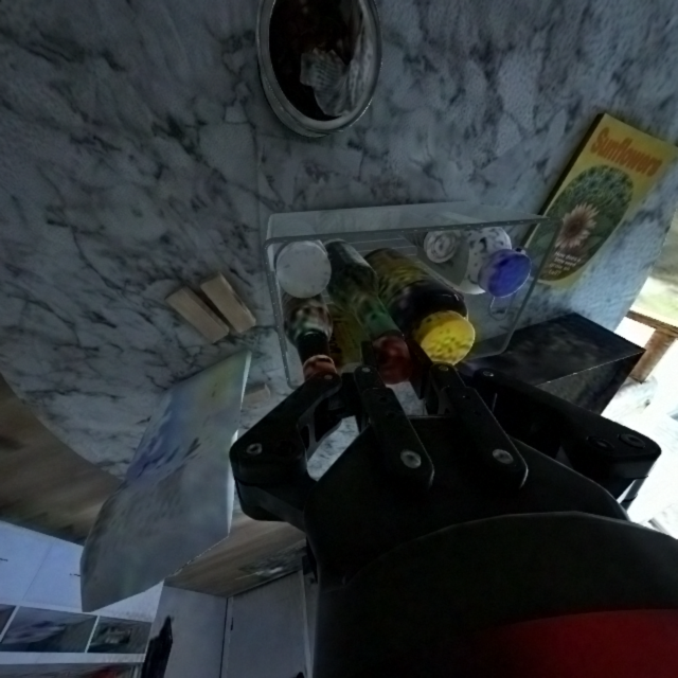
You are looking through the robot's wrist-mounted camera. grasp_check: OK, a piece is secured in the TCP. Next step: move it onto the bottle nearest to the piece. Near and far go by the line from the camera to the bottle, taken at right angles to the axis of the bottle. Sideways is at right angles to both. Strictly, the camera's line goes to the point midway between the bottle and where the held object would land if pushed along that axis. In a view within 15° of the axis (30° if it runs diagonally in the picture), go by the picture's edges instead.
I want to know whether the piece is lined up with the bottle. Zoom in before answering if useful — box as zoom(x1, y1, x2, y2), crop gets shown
zoom(310, 300, 420, 410)
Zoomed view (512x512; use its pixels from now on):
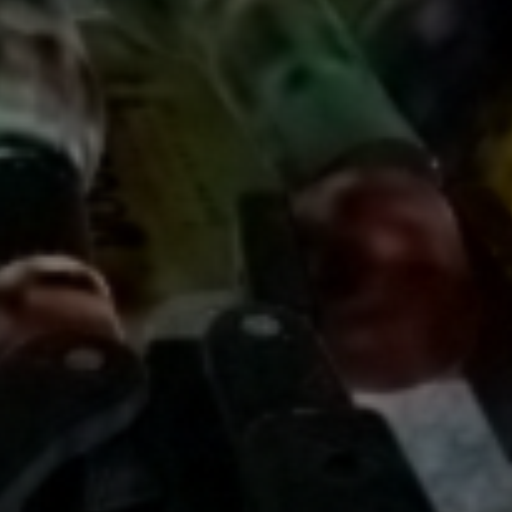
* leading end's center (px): (362, 237)
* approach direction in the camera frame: [-0.22, -0.57, 0.79]
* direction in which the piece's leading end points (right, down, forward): [-0.01, -0.62, 0.78]
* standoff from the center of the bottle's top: 9 mm
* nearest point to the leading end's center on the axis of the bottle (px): (396, 236)
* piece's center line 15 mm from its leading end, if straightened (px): (406, 307)
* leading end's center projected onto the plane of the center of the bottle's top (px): (339, 200)

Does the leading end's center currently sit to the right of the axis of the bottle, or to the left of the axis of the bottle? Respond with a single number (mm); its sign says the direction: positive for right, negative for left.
-4

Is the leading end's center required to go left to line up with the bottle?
no
